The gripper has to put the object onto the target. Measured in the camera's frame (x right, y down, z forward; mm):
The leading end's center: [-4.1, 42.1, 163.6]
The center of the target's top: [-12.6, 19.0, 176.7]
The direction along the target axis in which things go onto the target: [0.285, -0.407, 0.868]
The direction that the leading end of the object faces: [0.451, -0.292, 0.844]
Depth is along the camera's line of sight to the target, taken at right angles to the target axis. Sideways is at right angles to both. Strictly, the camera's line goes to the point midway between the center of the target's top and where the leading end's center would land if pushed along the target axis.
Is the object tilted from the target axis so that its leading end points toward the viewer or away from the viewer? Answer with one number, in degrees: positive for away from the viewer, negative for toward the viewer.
0
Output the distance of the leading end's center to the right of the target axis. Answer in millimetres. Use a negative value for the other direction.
19.6
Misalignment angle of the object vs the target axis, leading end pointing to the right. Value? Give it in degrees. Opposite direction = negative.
12
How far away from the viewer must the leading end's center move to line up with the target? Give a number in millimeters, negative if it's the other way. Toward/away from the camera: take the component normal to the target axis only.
-7.6
